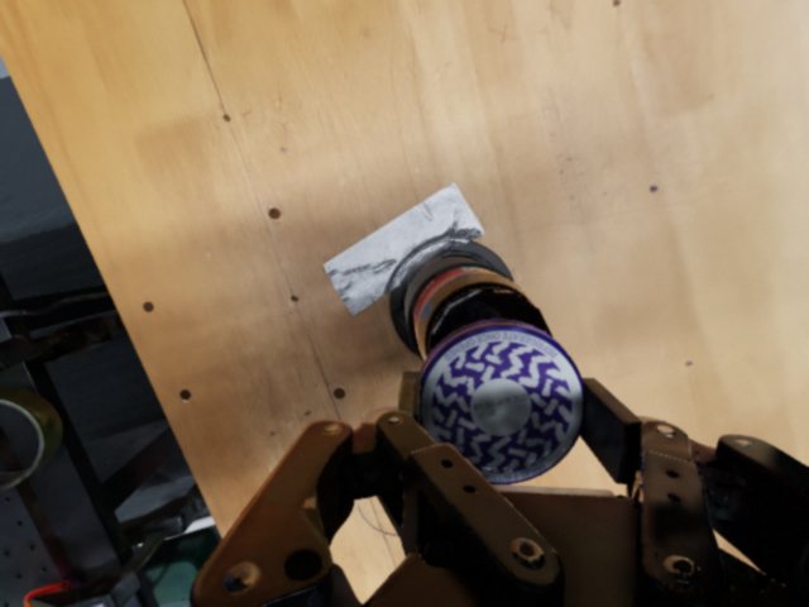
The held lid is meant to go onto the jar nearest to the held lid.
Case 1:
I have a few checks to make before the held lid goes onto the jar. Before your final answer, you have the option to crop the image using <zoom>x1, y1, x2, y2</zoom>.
<zoom>330, 240, 620, 530</zoom>
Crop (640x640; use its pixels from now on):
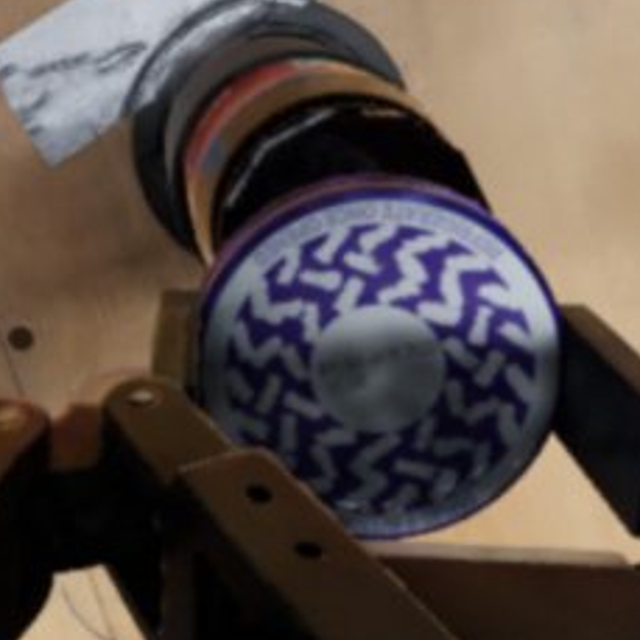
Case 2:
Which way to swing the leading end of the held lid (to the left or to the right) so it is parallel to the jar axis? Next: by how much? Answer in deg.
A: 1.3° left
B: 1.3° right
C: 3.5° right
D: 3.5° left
D
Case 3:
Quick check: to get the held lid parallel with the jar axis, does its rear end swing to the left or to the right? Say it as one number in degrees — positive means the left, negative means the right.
-3.5
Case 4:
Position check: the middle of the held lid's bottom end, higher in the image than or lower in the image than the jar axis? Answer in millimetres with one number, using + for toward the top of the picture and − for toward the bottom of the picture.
-10
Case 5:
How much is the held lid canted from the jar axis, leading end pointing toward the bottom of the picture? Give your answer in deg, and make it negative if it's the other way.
1.0
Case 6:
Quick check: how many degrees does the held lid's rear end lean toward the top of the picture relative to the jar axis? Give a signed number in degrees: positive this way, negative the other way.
1.0
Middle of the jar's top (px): [359, 245]
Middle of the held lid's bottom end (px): [368, 351]
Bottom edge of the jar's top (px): [354, 373]
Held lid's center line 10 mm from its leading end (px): [379, 373]
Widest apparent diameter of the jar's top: 274 px
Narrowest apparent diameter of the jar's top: 254 px
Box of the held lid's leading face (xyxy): [188, 174, 552, 516]
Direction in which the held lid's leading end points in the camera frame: [0.05, -0.16, 0.99]
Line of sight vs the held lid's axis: 24.7°
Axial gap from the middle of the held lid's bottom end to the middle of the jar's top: 34 mm
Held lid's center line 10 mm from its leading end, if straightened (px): [382, 374]
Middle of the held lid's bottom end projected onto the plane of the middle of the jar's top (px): [332, 288]
